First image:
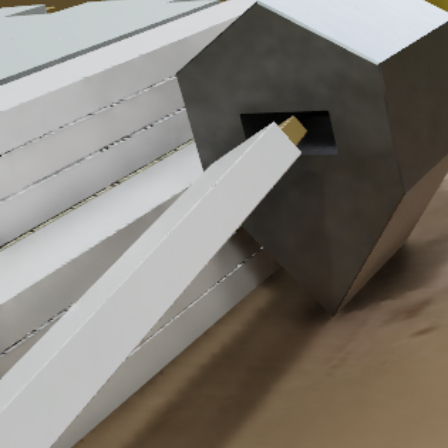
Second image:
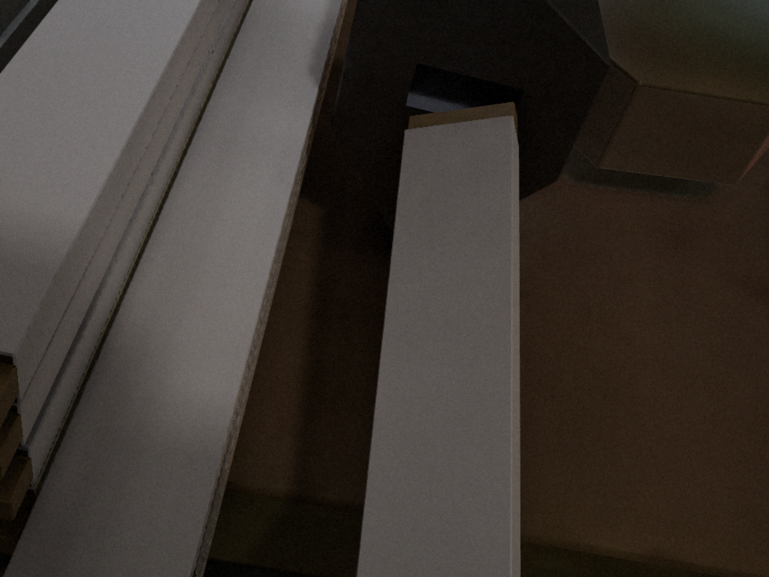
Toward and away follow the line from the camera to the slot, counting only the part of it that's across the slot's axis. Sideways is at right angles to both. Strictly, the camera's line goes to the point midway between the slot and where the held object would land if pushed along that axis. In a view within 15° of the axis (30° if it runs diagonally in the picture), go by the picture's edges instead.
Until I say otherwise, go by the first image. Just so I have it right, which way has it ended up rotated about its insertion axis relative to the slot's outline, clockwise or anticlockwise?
Anticlockwise
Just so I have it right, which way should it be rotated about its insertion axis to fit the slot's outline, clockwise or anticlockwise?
Clockwise
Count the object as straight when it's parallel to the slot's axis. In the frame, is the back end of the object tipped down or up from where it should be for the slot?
down
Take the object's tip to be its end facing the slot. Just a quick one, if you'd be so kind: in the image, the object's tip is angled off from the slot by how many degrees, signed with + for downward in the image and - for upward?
-10°
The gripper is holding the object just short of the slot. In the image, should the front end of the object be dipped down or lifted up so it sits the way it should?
down
